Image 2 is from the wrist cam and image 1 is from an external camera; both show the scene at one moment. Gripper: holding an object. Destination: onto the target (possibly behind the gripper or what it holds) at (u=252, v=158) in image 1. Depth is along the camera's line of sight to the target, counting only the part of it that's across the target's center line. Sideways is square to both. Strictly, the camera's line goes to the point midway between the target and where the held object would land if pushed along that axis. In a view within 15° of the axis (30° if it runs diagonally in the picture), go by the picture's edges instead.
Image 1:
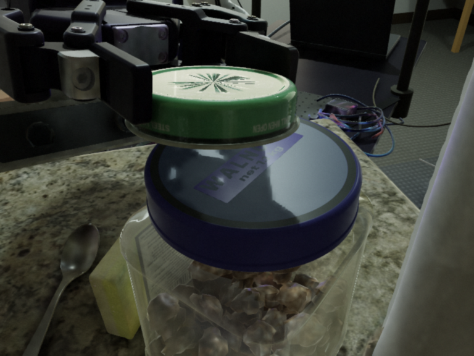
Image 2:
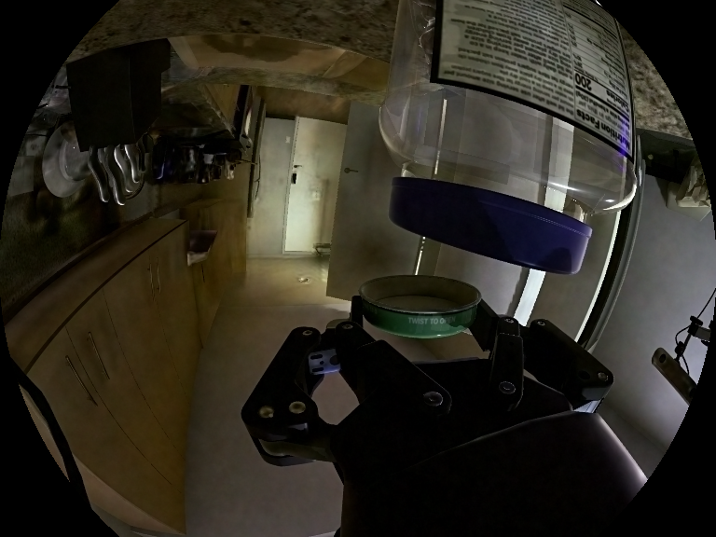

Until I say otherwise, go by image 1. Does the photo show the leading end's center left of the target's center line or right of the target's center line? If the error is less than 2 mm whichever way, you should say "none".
left

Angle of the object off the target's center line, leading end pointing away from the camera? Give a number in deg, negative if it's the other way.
-11

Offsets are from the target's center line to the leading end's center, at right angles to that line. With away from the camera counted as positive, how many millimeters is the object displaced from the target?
-24.1 mm

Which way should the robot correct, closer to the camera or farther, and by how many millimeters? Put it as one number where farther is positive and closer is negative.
+24.1 mm
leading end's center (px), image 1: (213, 118)
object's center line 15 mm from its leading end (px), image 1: (213, 84)
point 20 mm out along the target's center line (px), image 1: (253, 125)
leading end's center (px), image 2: (420, 288)
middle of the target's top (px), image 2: (484, 239)
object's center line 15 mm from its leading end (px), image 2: (418, 311)
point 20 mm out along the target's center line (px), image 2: (475, 272)
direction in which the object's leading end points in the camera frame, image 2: [-0.01, -0.98, -0.20]
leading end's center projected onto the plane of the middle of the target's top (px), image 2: (433, 227)
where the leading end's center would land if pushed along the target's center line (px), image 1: (216, 186)
